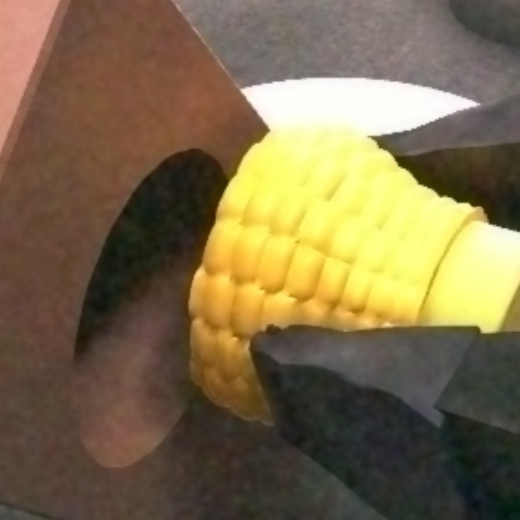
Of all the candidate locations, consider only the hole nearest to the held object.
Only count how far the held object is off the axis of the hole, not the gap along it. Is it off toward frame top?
Yes
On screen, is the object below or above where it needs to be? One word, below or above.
above
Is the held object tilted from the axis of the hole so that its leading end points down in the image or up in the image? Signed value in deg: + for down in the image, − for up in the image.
-1
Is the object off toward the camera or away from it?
away
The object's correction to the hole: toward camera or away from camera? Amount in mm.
Toward camera, 13 mm.
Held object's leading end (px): (255,262)
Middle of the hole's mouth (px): (161,311)
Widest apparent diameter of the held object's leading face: 292 px
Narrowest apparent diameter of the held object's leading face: 107 px
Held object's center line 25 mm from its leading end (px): (433,317)
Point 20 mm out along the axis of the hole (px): (306,356)
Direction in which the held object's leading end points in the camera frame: [-0.88, -0.31, 0.36]
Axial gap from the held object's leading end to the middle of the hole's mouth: 5 mm
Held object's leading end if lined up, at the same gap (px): (197,322)
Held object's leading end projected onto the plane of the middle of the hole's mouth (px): (220,252)
